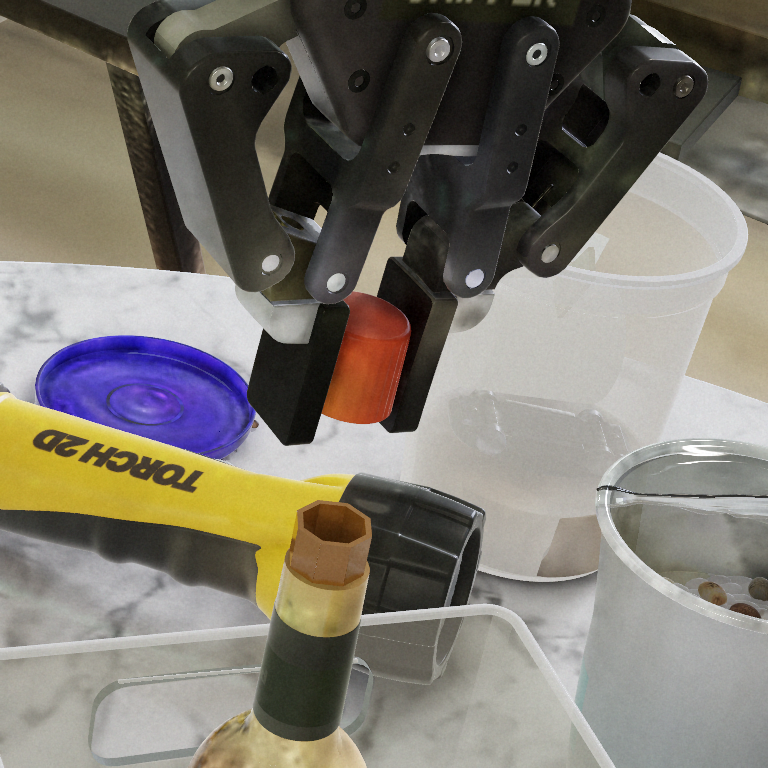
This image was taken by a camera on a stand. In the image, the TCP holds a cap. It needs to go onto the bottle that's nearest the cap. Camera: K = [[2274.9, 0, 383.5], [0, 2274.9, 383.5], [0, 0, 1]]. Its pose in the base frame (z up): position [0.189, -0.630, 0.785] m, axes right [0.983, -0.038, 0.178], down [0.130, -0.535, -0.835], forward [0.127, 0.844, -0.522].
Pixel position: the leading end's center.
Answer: (342, 396)
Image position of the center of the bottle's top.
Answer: (334, 523)
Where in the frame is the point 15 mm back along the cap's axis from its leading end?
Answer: (360, 341)
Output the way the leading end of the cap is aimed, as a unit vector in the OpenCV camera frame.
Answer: [-0.28, 0.83, 0.49]
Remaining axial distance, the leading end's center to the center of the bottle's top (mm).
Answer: 32.2 mm
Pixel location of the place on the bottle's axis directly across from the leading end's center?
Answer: (357, 410)
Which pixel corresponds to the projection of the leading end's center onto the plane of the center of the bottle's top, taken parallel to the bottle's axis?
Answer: (319, 509)
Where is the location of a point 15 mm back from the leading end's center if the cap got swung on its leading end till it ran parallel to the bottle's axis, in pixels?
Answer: (353, 341)
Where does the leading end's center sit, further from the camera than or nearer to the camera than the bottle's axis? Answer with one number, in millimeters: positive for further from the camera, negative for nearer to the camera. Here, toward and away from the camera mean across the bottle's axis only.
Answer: 4.5
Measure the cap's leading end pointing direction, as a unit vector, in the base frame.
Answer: [-0.11, -0.02, -0.99]
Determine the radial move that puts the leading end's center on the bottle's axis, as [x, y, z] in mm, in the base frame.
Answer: [3.4, -5.0, 0.0]
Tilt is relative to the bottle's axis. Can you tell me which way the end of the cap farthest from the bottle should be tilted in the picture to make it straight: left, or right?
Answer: Left
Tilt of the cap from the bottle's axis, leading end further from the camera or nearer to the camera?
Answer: Nearer
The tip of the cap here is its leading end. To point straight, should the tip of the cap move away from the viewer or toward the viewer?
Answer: away
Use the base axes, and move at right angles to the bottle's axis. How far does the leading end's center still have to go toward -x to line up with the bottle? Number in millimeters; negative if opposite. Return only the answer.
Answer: -3.4
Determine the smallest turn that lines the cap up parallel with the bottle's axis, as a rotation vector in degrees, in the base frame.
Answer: [1, -6, 0]
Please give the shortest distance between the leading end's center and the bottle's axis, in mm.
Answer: 6.1 mm
